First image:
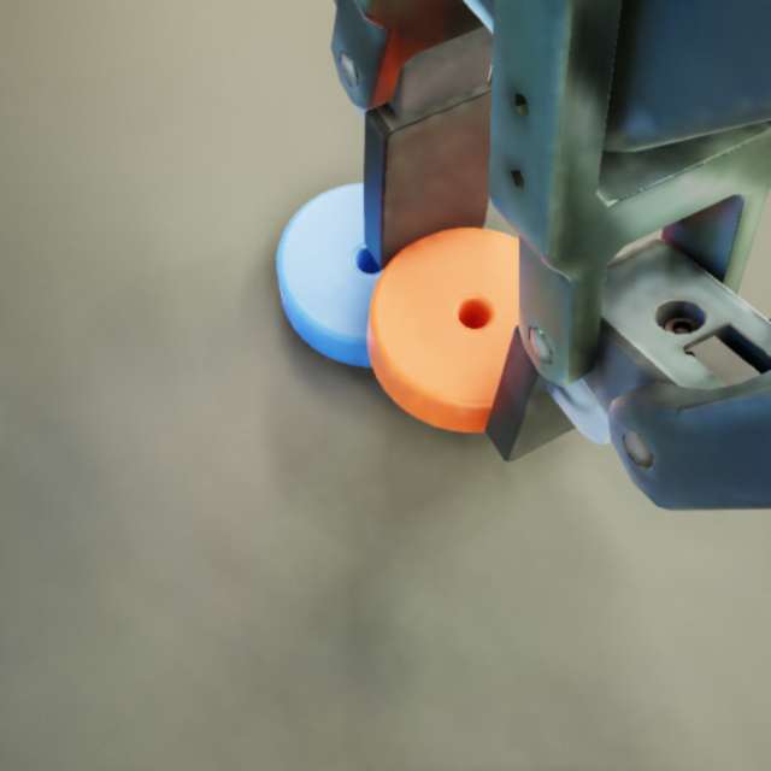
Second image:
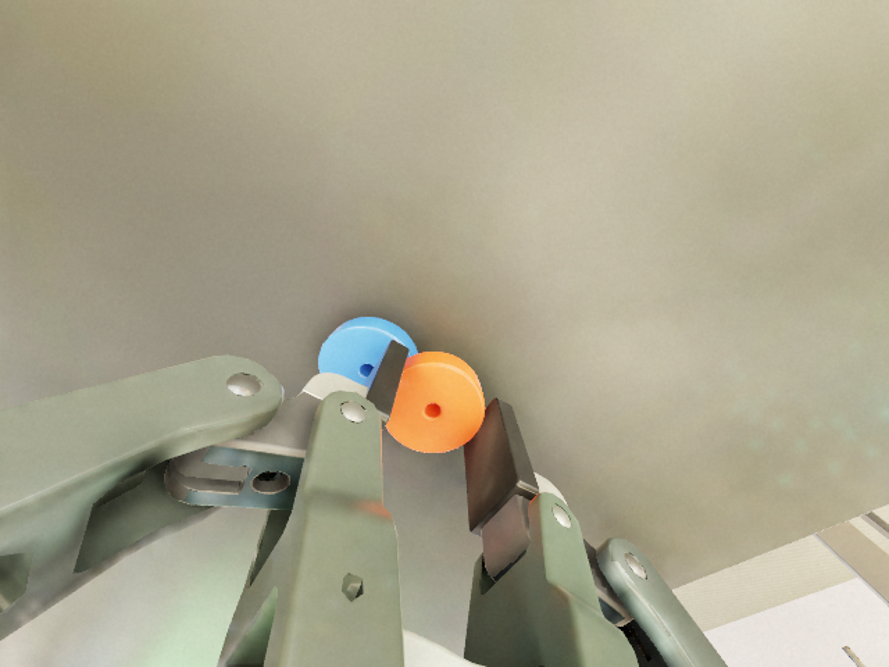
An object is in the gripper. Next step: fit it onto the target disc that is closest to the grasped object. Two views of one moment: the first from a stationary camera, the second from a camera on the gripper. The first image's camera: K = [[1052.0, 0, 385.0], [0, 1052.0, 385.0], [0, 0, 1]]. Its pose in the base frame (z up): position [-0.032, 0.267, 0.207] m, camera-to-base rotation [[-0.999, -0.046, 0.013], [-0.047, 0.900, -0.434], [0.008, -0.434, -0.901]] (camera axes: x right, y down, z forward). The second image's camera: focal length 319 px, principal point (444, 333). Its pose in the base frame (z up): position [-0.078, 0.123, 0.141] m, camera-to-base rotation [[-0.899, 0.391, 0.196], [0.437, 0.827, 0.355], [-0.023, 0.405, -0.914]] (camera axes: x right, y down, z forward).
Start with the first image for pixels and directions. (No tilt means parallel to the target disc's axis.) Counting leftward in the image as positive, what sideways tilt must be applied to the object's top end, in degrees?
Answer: 3°

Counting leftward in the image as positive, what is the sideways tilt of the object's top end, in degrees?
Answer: -3°

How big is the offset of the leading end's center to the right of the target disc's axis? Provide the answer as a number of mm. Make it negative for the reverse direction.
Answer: +18.0

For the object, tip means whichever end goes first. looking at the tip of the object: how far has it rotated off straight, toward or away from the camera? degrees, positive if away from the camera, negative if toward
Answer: -2°

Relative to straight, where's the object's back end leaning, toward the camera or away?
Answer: It's leaning away from the camera.

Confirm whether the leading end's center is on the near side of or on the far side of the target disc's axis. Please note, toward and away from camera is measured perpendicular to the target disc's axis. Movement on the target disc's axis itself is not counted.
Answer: near side
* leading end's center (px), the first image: (465, 343)
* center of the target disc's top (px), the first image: (370, 259)
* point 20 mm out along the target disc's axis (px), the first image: (370, 194)
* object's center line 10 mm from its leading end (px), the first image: (473, 314)
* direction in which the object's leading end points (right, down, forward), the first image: [-0.06, 0.46, 0.89]
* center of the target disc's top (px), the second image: (367, 371)
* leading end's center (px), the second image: (433, 395)
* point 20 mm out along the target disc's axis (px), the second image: (350, 406)
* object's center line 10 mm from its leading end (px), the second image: (432, 411)
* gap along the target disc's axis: 2.0 mm
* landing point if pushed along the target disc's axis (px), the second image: (433, 392)
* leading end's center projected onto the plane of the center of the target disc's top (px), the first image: (464, 349)
